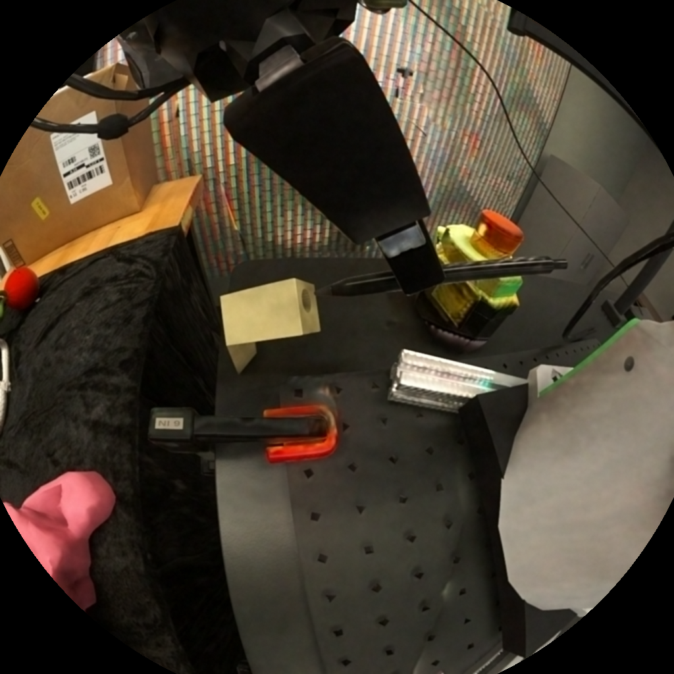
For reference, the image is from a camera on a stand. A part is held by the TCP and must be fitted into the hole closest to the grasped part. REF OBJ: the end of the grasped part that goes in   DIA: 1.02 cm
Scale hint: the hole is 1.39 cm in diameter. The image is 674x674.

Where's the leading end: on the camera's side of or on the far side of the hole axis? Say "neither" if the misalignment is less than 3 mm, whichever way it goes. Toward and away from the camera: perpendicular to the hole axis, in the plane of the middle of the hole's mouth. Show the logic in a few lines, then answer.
Leading end at (314, 293), hole at (306, 300)
Gap along the axis ≈ 7.1 mm
Pushed straight in, it lands at (302, 295)
Its miss has a component of 3.1 px towards the camera
Scale that way ≈ 0.63 px/mm
Offset = 3.1 / 0.63 = 4.9 mm
=> Camera's side
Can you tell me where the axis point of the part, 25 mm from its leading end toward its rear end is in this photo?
(360, 285)
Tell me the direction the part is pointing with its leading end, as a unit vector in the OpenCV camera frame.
[-0.96, 0.12, 0.26]
